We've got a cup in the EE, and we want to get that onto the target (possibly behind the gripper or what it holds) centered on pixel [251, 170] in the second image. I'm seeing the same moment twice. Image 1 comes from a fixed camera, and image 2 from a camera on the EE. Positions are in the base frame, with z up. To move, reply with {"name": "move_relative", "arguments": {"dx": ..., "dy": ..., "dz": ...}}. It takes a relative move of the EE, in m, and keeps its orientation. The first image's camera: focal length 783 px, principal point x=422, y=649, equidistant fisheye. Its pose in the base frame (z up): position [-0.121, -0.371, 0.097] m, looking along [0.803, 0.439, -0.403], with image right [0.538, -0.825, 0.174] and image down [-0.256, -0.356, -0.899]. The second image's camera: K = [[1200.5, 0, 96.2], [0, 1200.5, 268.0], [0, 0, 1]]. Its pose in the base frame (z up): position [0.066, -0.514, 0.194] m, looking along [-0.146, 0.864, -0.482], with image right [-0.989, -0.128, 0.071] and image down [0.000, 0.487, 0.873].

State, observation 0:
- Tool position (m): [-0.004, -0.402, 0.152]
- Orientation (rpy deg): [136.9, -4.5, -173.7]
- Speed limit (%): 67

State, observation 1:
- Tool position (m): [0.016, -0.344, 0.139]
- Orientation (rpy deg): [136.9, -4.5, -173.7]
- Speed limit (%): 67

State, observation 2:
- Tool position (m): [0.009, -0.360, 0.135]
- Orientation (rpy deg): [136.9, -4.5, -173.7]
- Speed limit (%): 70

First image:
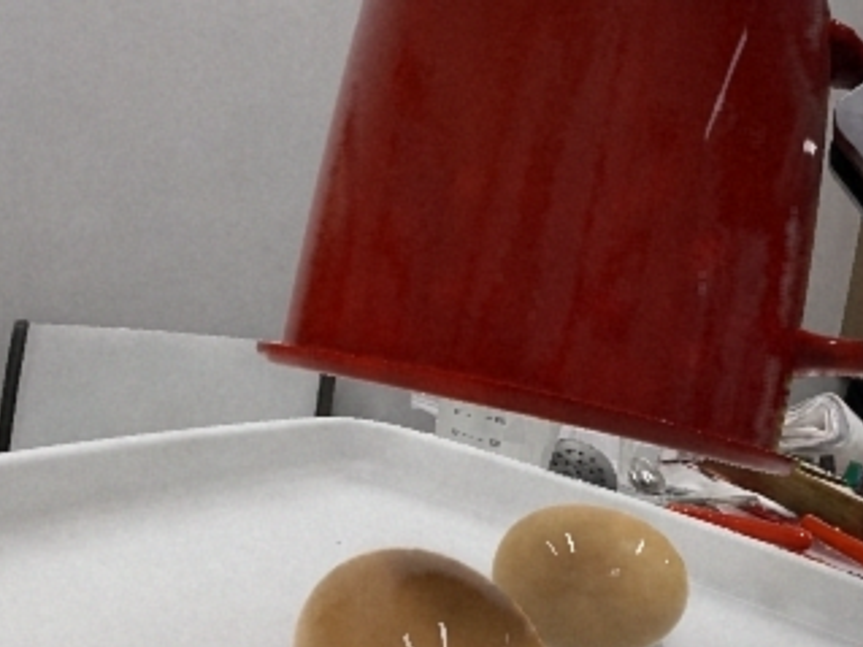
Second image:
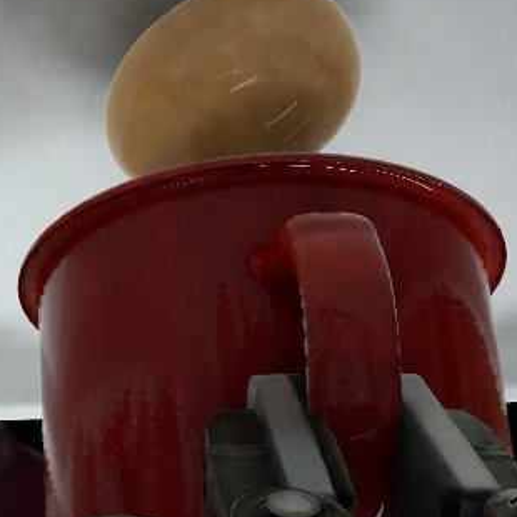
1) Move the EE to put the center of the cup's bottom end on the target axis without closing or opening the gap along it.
{"name": "move_relative", "arguments": {"dx": -0.006, "dy": 0.008, "dz": 0.000}}
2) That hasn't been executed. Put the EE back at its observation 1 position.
{"name": "move_relative", "arguments": {"dx": 0.007, "dy": 0.016, "dz": 0.004}}
